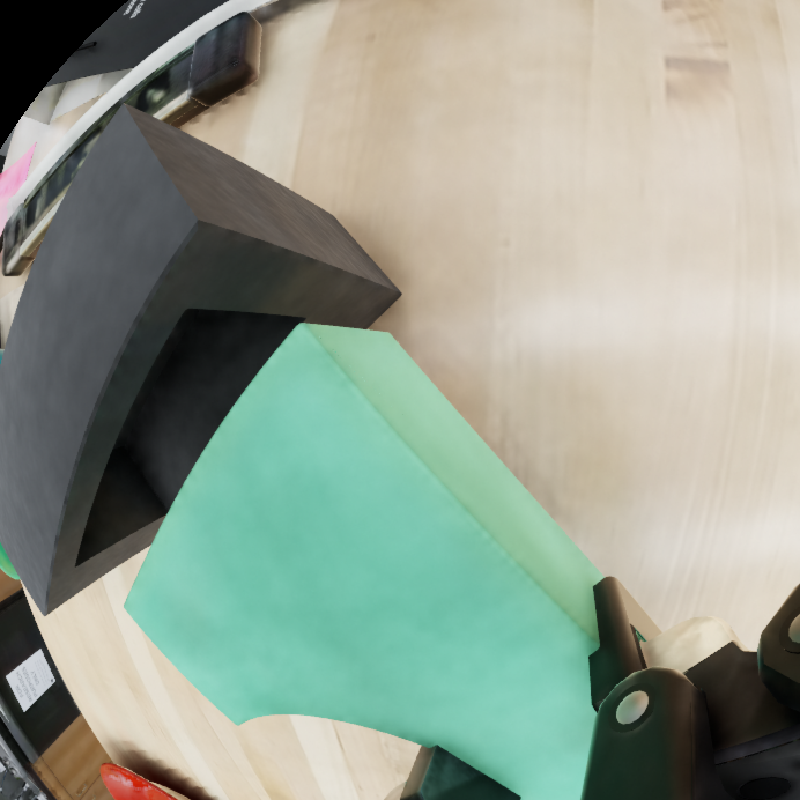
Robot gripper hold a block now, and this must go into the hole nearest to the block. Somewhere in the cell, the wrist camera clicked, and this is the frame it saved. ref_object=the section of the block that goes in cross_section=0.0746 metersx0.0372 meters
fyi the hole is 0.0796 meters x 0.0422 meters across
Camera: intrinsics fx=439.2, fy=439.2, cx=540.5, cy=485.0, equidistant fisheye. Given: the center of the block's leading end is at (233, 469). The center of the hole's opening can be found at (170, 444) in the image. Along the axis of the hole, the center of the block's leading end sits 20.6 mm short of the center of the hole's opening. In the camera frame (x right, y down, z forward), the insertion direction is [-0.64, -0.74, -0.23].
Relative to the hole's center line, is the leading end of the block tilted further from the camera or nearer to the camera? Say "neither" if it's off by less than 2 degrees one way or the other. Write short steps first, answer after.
If it were straight, the block would be seen about 75° from end-on
It's seen about 75° from end-on
Its tail end leans 75 - 75 = 0°
=> neither
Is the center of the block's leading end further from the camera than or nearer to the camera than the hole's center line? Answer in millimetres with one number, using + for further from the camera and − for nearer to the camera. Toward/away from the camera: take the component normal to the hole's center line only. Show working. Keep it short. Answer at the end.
Leading end at (233, 469), hole at (170, 444)
Gap along the axis ≈ 20.6 mm
Pushed straight in, it lands at (179, 393)
Its miss has a component of 32.2 px nearer to the camera
Scale that way ≈ 1.8 px/mm
Offset = 32.2 / 1.8 = 17.9 mm
=> -17.9
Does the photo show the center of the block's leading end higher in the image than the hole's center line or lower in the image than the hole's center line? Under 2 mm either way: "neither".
Higher
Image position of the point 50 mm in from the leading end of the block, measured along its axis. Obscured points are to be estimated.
(406, 650)
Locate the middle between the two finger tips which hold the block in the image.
(553, 662)
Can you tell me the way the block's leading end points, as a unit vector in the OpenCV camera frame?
[-0.64, -0.73, -0.24]
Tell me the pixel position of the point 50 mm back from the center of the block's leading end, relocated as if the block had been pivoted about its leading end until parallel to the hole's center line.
(405, 651)
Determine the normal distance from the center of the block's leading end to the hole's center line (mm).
19.6 mm
